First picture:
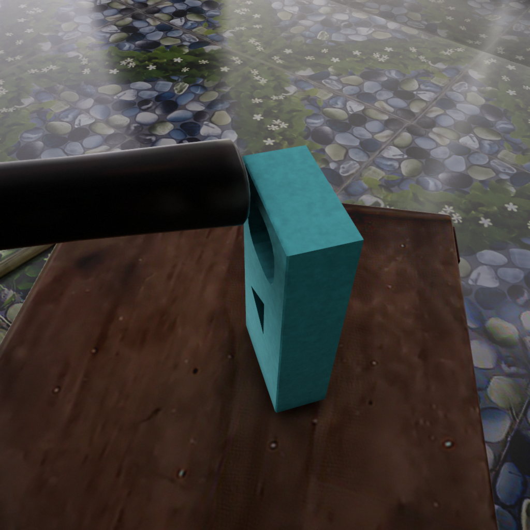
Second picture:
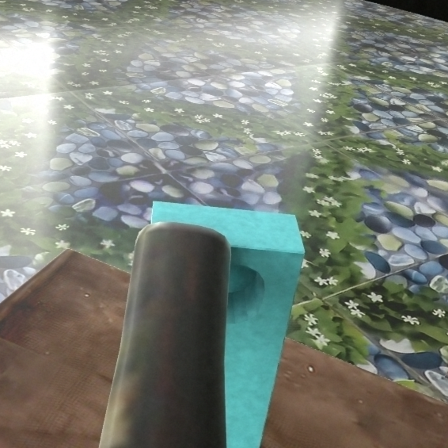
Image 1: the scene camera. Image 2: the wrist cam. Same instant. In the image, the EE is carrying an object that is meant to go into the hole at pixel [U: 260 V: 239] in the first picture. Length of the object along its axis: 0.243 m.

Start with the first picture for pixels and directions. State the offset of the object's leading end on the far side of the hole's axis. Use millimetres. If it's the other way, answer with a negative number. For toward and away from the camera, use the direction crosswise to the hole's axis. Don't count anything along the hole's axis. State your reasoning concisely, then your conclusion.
The first picture: leading end at [241, 180], hole at [260, 239]
The second picture: leading end at [182, 252], hole at [215, 292]
Let g be the gap along the axis, d the offset away from the first picture's camera, and s the offset downward in the first picture
s ≈ -19.9 mm
In the first picture it looks 2.1 mm out along the axis: 0.98 g + 0.21 d + 0.01 s = 2.1
In the second picture it looks -9.0 mm across the axis (right is positive): -0.84 d + 0.54 s = -9.0
Solving: g = 2.8 mm, d = -2.1 mm
So: -2.1
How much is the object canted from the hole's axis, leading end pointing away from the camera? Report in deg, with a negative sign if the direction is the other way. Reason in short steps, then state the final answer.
Leading end at [241, 180]
50 mm back along its center line: [80, 197]
If it were straight, that would be at [83, 209]
The difference has a component of 0.1 px farther from the camera
At about 0.51 px/mm, that's 0.1 / 0.51 = 0.2 mm
Its rear end leans asin(0.2 / 50) = 0° that way
So: 0
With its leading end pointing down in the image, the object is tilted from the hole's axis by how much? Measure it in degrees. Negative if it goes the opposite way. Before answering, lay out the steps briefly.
Leading end at [241, 180]
50 mm back along its center line: [80, 197]
If it were straight, that would be at [83, 209]
The difference has a component of 12.4 px up in the image
At about 3.34 px/mm, that's 12.4 / 3.34 = 3.7 mm
Its rear end leans asin(3.7 / 50) = 4° that way, so its leading end points down in the image
So: 4
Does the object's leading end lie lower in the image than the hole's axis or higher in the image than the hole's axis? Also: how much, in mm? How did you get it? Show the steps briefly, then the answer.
Leading end at [241, 180], hole at [260, 239]
Gap along the axis ≈ 2.8 mm
Pushed straight in, it lands at [249, 179]
Its miss has a component of 60.5 px up in the image
Scale that way ≈ 3.04 px/mm
Offset = 60.5 / 3.04 = 19.9 mm
So: 19.9 mm higher
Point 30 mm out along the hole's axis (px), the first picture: [171, 257]
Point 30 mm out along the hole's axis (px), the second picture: [219, 357]
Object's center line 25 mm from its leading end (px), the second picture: [177, 298]
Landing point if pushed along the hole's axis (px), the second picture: [182, 247]
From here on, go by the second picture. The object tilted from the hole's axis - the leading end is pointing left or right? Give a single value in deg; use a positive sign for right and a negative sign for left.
3
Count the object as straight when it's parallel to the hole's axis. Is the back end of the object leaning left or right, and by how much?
Left, 3°
